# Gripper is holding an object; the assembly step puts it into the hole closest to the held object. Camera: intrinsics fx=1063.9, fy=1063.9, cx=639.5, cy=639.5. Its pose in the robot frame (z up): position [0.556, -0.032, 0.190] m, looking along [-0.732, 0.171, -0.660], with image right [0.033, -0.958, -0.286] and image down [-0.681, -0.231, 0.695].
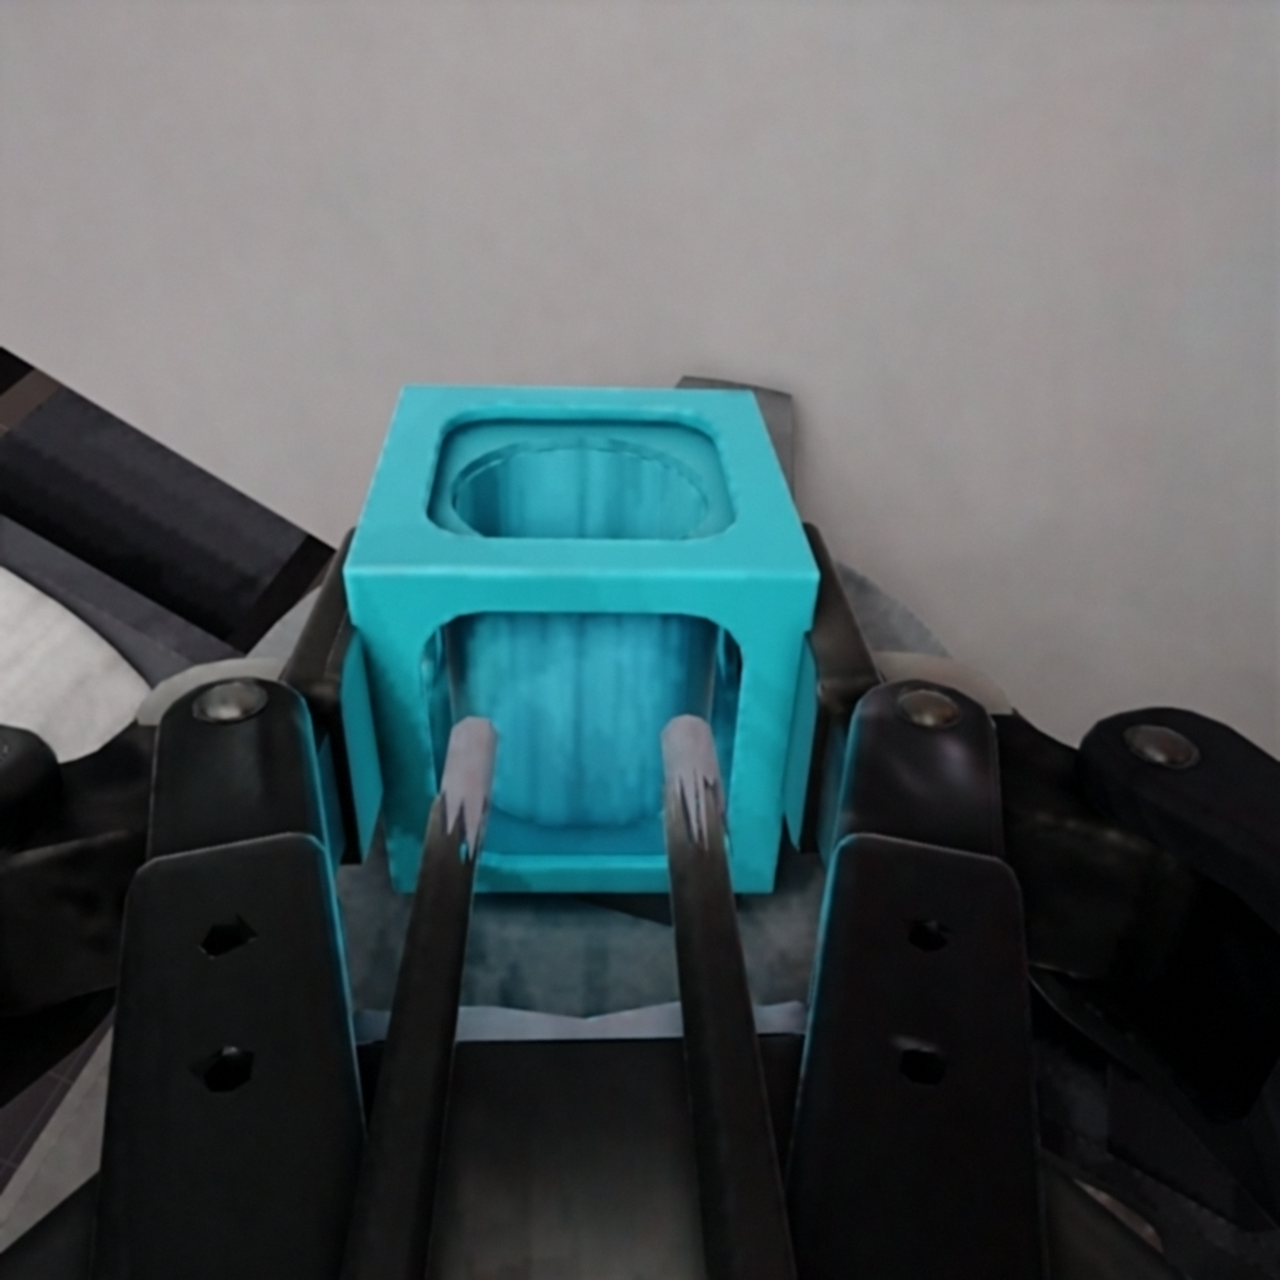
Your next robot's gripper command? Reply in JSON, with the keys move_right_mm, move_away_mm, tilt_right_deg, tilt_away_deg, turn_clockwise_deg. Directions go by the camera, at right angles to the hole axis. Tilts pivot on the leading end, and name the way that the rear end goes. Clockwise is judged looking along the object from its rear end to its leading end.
{"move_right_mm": 3.4, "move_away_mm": 7.5, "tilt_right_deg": 0, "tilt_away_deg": -12, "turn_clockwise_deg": 18}
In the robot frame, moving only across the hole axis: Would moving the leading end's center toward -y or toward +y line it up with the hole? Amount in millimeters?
-y, 1 mm
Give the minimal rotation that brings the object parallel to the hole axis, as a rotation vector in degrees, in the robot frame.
[0, -11, -4]
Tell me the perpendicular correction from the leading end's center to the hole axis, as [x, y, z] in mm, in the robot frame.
[0.0, -0.9, -8.2]
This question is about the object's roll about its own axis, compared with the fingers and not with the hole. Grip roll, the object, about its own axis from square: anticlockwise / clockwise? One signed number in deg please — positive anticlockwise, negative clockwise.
1
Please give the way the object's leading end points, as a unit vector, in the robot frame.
[-0.98, -0.06, 0.19]
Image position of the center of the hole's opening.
(606, 755)
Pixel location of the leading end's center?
(581, 766)
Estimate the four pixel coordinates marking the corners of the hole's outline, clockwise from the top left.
(508, 610), (790, 670), (730, 943), (388, 856)
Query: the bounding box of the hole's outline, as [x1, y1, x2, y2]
[388, 610, 790, 943]
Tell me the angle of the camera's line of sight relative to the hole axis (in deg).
37°
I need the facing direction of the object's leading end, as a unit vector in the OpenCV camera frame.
[-0.03, 0.82, 0.58]
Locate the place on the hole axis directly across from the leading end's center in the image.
(606, 722)
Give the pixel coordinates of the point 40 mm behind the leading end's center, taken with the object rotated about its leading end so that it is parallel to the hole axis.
(579, 544)
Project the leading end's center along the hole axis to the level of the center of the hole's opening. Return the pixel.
(582, 798)
